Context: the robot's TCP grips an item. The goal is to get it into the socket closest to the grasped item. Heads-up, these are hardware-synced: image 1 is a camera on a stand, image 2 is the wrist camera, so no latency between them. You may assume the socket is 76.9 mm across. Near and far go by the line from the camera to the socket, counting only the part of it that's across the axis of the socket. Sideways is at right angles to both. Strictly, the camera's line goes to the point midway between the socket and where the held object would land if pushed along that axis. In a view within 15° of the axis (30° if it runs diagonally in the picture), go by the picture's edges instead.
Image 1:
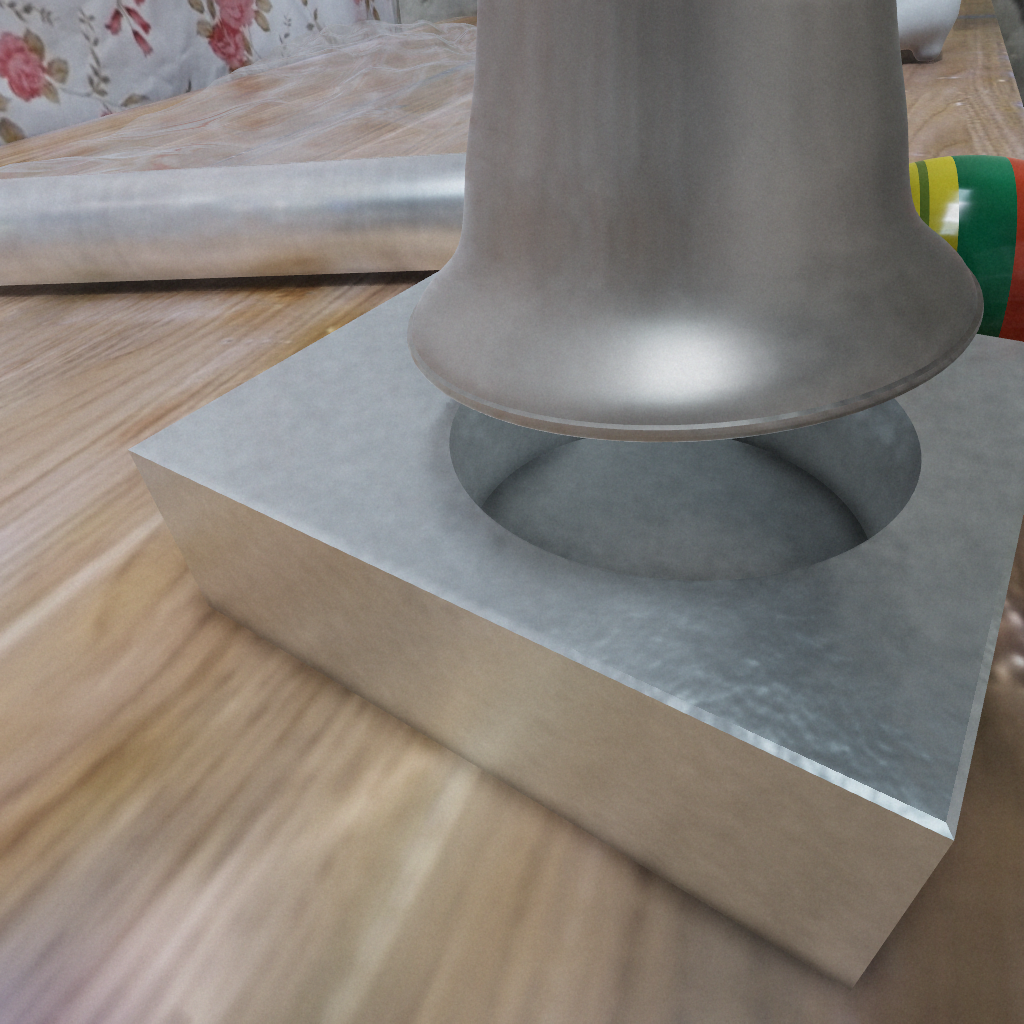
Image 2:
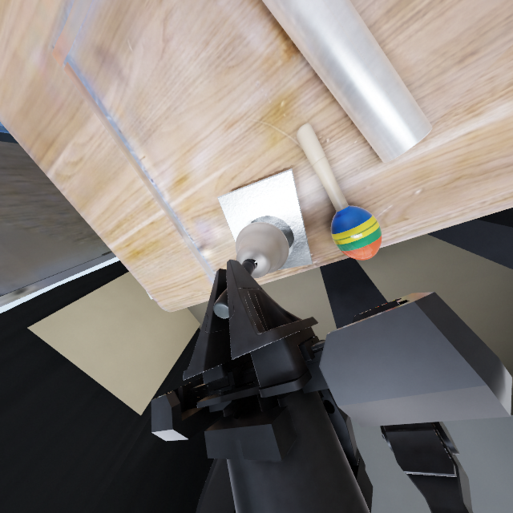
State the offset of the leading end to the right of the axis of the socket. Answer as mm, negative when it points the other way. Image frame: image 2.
-4
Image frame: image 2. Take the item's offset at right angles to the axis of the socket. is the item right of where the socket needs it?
no
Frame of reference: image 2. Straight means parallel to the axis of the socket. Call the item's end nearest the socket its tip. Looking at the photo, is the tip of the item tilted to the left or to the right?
To the right.
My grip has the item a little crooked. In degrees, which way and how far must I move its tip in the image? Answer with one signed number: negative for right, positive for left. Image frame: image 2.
3°
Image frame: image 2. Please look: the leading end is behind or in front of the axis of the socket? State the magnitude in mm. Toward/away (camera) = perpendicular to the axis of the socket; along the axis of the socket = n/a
Behind, 5 mm
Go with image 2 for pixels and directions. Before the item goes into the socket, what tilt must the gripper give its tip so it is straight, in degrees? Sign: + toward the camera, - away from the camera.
+3°
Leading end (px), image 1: x=671, y=301
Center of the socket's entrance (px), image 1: x=671, y=420
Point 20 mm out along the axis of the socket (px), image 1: x=680, y=310
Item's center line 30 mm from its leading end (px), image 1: x=671, y=57
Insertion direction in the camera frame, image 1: [0.08, 0.77, 0.64]
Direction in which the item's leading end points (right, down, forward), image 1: [0.14, 0.78, 0.61]
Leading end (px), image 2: x=261, y=249
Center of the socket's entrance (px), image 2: x=268, y=241
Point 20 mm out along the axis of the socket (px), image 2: x=266, y=246
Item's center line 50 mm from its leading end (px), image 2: x=251, y=264
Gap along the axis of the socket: 24 mm
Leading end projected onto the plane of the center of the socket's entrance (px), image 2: x=264, y=242
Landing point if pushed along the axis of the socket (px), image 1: x=661, y=441
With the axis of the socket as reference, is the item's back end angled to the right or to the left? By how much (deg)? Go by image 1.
Left, 4°
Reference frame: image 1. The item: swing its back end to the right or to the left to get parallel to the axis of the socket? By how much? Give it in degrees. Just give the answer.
Right, 4°
